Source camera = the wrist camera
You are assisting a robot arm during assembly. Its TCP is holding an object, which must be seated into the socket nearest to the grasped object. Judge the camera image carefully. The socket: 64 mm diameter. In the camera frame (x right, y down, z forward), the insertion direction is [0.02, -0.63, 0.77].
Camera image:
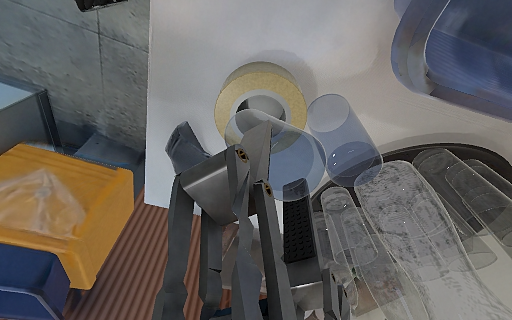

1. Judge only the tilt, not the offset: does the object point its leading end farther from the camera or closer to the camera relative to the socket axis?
farther
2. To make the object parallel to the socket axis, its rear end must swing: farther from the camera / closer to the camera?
farther
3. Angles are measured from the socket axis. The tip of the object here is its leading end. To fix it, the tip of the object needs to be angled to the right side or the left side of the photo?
It needs to be angled to the right side.
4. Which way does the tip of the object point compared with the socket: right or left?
Left
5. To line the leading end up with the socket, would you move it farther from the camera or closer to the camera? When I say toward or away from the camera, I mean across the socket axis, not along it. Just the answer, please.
closer
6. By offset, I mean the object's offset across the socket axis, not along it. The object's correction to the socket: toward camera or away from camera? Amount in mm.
Toward camera, 9.9 mm.
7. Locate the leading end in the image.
[249, 135]
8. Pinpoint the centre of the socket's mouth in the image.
[260, 119]
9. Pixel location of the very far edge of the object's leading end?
[251, 159]
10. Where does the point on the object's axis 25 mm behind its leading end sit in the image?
[255, 139]
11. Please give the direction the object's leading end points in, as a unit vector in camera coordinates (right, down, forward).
[-0.29, -0.31, 0.91]
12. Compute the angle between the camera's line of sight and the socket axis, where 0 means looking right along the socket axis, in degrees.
28
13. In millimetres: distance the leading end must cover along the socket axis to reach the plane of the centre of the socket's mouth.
Unclear from this far: probably 1 to 30 mm. A closer look would settle it.
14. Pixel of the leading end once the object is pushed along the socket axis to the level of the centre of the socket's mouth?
[250, 125]
